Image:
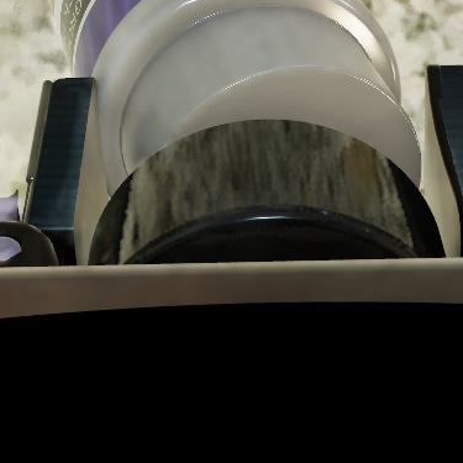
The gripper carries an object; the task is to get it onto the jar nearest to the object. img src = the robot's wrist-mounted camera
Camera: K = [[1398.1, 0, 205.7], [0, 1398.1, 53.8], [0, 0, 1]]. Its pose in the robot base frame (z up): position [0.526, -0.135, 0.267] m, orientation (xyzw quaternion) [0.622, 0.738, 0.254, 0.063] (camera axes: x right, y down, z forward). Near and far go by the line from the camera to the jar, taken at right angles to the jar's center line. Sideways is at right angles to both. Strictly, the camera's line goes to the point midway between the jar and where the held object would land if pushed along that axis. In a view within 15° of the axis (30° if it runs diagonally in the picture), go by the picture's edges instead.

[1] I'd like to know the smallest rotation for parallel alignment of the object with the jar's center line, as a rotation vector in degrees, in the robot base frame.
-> [-13, 1, 0]
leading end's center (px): (265,277)
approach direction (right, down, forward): [-0.22, -0.45, 0.86]
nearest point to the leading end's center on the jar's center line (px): (317,254)
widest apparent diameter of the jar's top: 287 px
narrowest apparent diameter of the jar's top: 229 px
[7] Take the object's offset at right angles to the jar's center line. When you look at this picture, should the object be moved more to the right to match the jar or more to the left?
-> right
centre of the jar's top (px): (286,193)
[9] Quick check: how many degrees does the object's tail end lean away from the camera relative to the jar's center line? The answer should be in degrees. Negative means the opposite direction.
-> -8
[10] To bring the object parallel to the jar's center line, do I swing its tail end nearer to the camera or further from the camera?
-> further
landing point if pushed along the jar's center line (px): (238,214)
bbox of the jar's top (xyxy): [144, 66, 422, 309]
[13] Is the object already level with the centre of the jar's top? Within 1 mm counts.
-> no
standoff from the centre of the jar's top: 14.3 mm
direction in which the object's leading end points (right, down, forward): [0.00, -0.41, 0.91]
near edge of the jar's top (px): (235,81)
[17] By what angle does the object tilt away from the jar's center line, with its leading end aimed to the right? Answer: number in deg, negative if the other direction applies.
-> 11
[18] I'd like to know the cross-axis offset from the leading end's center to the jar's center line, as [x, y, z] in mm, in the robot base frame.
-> [-3.8, 6.0, 0.0]
